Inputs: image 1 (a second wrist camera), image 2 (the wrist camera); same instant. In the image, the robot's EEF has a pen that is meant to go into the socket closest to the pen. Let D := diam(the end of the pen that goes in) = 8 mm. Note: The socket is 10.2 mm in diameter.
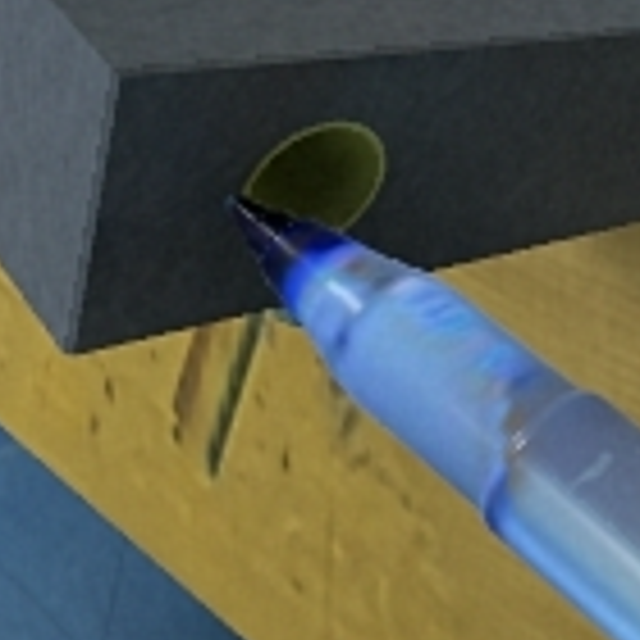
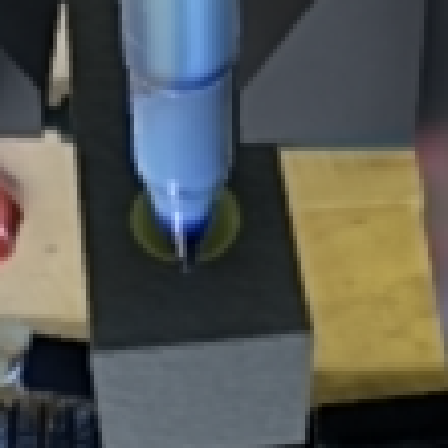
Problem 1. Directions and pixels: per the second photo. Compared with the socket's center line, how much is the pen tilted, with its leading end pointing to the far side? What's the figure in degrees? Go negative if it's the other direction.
-10
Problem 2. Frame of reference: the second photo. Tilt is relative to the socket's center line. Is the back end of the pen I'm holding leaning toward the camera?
No.
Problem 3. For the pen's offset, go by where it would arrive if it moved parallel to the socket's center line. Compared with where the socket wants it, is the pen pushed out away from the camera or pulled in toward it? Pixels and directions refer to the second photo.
Pulled in
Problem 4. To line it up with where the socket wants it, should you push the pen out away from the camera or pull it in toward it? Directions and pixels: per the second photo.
Push out
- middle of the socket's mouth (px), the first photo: (314, 188)
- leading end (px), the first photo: (229, 198)
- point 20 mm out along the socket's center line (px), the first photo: (484, 369)
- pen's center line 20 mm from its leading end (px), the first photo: (444, 377)
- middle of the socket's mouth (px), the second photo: (185, 218)
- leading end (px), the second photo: (187, 270)
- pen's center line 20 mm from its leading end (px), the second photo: (183, 124)
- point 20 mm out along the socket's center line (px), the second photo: (182, 98)
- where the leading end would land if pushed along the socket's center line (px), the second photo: (187, 270)
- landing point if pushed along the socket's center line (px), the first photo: (228, 196)
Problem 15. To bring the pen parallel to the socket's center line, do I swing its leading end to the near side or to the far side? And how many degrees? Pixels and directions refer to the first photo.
8° to the far side
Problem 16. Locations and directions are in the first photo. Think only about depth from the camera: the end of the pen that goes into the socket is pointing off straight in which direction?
Toward the camera
